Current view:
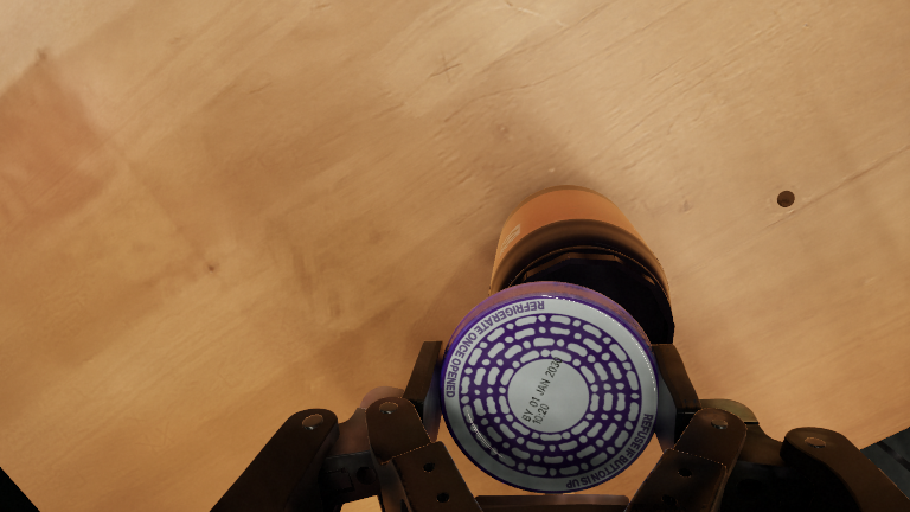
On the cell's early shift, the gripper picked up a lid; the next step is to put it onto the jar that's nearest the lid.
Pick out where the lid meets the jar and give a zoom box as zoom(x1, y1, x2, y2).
zoom(380, 102, 790, 512)
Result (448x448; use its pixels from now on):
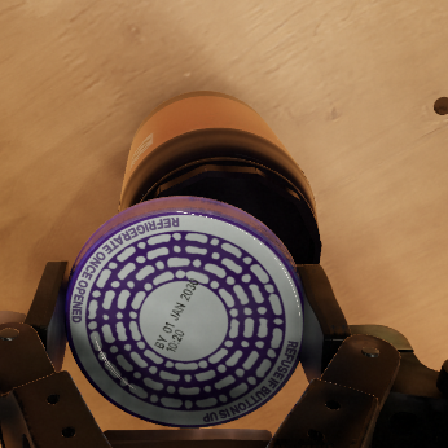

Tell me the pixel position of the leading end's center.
[182, 308]

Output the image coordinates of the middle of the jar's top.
[223, 260]

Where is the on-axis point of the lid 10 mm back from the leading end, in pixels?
[183, 324]

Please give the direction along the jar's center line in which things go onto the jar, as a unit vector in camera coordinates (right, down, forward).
[0.12, -0.26, 0.96]

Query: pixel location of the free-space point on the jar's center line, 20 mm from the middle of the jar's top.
[229, 288]

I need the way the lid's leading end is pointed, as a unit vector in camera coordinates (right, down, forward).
[0.13, -0.25, 0.96]

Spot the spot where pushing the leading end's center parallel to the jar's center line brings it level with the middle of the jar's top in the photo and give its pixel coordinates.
[180, 273]

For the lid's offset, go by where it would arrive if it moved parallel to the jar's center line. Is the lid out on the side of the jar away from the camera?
Yes

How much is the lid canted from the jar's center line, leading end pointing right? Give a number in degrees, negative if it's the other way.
0

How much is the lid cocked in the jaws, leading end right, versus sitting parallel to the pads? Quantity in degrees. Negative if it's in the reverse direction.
-1

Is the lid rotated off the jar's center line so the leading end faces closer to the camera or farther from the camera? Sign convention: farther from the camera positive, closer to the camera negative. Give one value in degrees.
1
